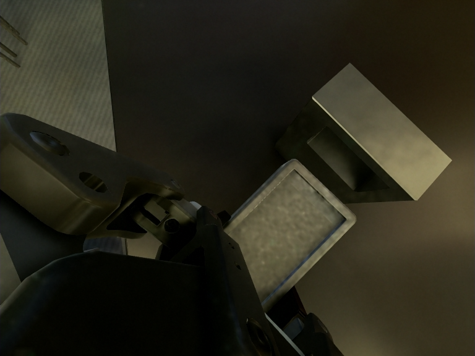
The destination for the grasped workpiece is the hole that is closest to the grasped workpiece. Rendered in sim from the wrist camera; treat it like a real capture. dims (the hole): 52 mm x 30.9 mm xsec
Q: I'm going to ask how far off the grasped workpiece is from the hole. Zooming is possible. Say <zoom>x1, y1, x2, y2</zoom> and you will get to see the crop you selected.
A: <zoom>210, 90, 430, 310</zoom>
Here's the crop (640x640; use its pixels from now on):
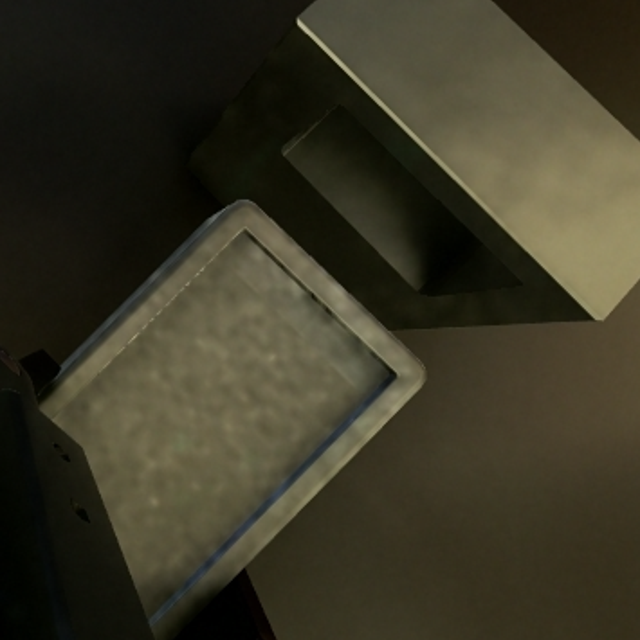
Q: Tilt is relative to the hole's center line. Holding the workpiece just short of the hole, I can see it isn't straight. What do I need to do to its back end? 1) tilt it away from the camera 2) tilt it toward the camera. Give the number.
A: 2
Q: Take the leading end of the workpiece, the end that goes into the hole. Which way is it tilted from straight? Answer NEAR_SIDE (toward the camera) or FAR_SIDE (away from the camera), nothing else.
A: NEAR_SIDE
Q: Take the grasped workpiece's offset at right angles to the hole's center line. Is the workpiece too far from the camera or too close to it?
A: Too close to the camera, by 3 mm.
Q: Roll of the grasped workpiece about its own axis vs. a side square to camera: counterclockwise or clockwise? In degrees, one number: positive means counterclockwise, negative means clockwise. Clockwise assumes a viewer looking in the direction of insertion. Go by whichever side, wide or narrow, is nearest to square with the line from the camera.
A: -13
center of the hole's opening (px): (385, 209)
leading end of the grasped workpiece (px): (312, 281)
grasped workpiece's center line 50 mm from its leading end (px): (148, 445)
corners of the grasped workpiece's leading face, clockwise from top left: (217, 212), (247, 191), (434, 371), (365, 354)
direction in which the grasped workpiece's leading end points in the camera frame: [0.71, -0.71, 0.02]
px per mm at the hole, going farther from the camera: 2.5
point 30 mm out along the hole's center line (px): (296, 297)
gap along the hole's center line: 26 mm
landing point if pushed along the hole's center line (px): (390, 203)
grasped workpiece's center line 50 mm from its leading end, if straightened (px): (146, 446)
